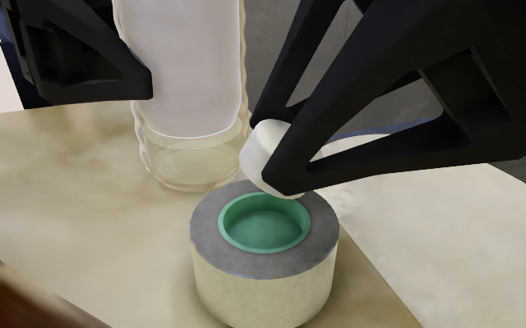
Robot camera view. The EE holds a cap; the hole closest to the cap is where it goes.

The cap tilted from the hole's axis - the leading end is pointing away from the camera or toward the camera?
Away
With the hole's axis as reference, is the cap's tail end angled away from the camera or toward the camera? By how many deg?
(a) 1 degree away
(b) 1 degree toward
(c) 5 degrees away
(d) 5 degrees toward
d
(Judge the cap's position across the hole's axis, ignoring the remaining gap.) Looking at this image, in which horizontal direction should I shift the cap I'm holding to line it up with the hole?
To the left.
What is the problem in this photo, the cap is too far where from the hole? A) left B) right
B
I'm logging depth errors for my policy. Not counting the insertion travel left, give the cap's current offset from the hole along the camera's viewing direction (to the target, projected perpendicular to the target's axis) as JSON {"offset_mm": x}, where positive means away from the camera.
{"offset_mm": 10.9}
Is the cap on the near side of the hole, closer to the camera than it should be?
No
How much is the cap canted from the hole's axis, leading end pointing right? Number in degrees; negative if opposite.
-26
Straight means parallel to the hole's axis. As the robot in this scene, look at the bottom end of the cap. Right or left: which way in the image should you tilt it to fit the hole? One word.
right
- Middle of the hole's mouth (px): x=264, y=219
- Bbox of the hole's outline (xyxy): [223, 194, 305, 249]
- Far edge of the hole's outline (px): x=264, y=194
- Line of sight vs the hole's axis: 49 degrees
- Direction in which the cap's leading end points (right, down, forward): [-0.44, 0.71, 0.55]
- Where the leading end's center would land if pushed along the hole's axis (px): x=273, y=202
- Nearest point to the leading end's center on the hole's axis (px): x=264, y=186
